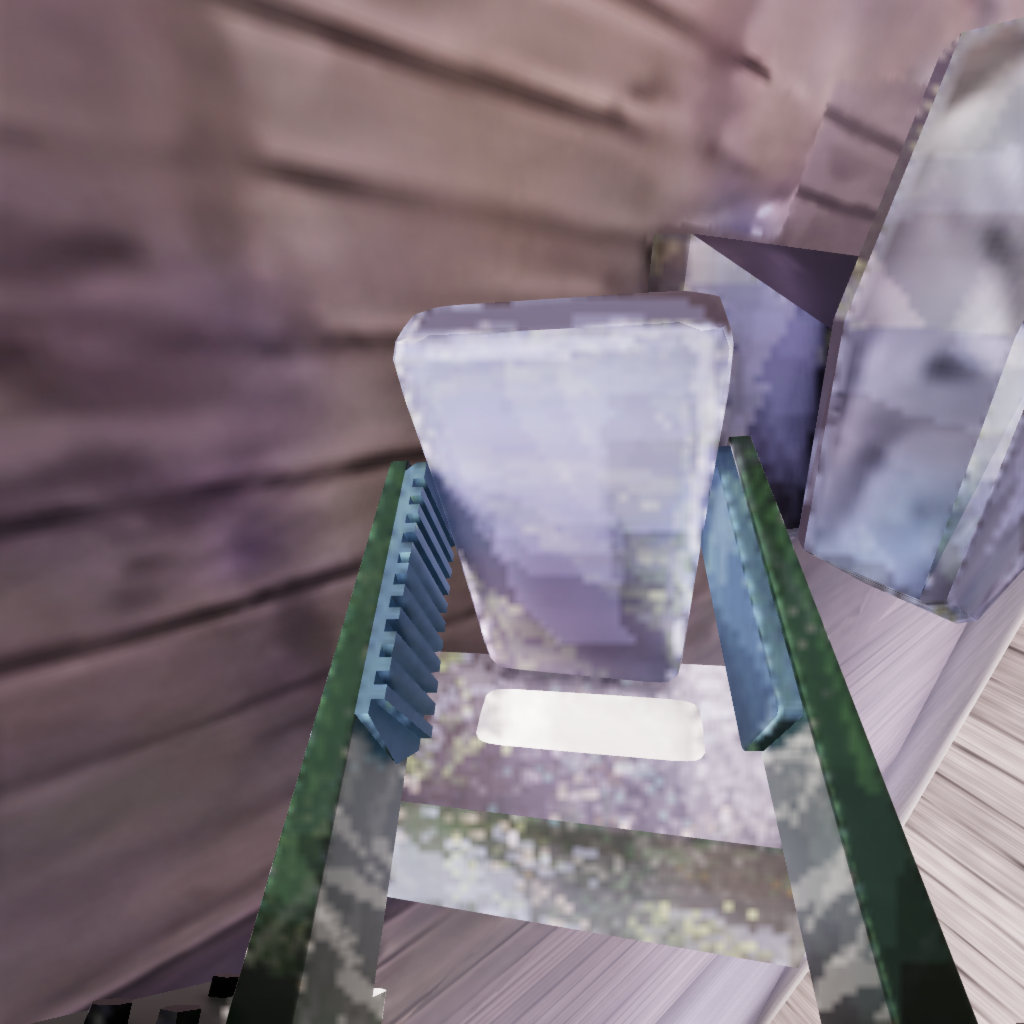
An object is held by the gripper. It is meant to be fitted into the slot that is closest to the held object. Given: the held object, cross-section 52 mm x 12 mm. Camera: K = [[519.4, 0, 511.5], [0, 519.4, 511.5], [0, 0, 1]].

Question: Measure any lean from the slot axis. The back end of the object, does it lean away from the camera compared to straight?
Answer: No
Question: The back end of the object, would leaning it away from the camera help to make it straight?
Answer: Yes
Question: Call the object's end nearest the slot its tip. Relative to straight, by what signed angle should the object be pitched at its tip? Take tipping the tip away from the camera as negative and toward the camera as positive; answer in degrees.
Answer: +11°
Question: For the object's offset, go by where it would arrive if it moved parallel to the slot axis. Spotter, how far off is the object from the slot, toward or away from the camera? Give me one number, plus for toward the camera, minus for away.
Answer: -17 mm
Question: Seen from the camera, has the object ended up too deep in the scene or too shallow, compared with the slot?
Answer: Too deep
